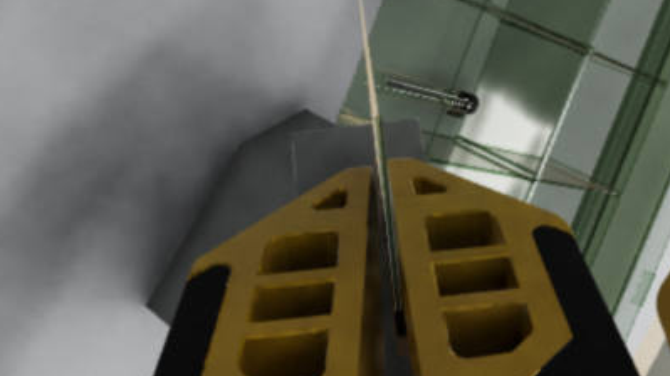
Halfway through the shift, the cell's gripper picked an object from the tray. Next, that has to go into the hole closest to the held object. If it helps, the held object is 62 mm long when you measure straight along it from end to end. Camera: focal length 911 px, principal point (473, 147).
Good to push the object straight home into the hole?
No. Tilt the object's tail end 11° to the near side, pivoting on its leading end. Then push it straight in.

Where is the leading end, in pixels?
(388, 233)

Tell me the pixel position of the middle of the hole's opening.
(392, 246)

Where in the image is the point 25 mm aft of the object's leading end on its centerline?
(381, 162)

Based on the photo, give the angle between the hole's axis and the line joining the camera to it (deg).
21

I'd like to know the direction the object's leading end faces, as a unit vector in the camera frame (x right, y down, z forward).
[-0.02, 0.62, 0.78]

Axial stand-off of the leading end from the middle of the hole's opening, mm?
8 mm

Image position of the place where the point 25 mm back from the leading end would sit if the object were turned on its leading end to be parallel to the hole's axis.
(383, 184)

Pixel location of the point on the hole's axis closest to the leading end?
(391, 232)

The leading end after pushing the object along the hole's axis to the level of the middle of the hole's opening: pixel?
(390, 247)
